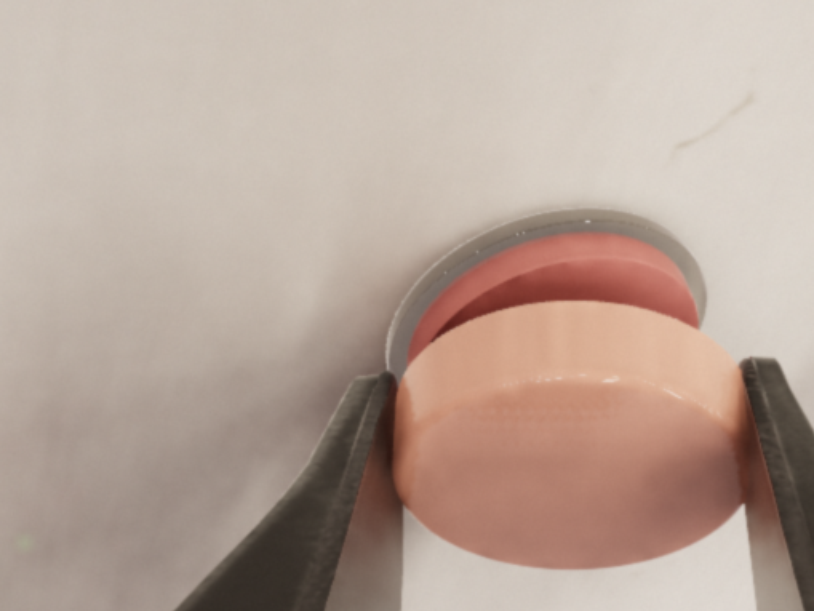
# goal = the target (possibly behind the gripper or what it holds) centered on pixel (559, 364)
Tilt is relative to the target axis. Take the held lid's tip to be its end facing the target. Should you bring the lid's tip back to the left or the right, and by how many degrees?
The left, 15.2°
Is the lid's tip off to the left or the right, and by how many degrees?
The right, 15.2°
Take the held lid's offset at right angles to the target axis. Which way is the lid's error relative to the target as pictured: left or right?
Left
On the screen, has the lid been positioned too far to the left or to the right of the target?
It has been positioned too far to the left.
